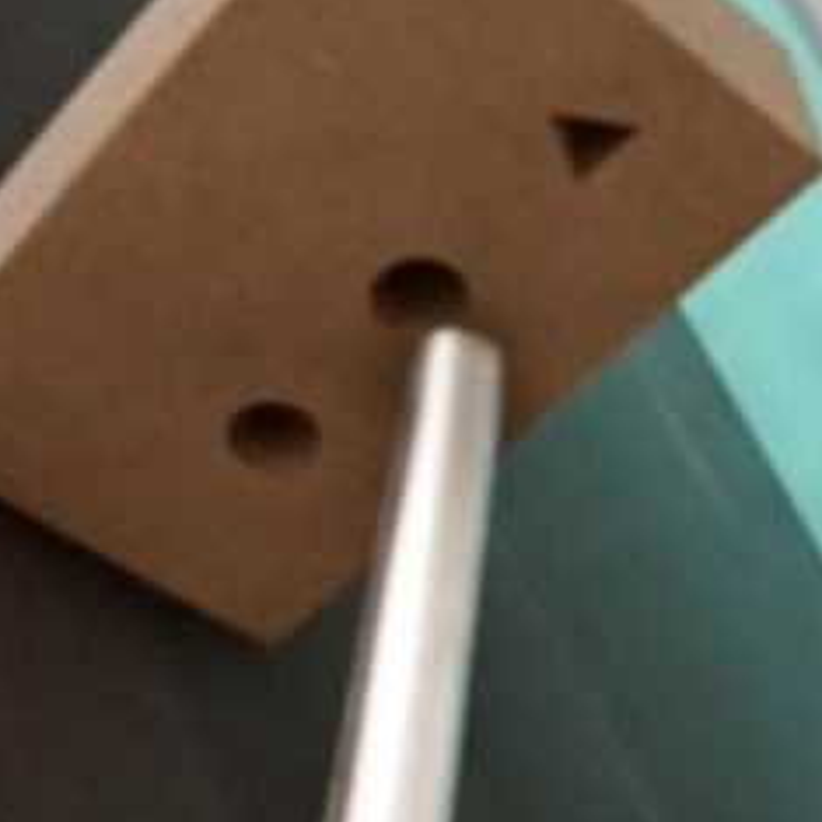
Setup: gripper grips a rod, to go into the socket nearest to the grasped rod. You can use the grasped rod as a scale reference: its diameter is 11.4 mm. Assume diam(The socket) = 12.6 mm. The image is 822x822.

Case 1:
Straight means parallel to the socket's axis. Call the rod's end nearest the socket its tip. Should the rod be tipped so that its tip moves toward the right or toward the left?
Its tip should move toward the left.

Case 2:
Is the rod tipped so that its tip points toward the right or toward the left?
Its tip points toward the right.

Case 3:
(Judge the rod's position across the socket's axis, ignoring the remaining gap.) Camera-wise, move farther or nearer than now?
Nearer

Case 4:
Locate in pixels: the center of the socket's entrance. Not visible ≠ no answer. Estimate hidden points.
[420, 300]

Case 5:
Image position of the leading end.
[458, 366]

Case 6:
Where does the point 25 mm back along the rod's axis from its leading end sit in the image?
[435, 510]

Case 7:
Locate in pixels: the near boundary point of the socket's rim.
[419, 257]

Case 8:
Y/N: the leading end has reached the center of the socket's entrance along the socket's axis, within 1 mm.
no

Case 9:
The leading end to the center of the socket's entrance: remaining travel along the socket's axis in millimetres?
3.5 mm

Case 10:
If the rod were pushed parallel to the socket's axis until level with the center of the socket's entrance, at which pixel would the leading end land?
[457, 348]

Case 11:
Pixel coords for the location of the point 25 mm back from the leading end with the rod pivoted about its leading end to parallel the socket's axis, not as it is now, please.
[463, 509]
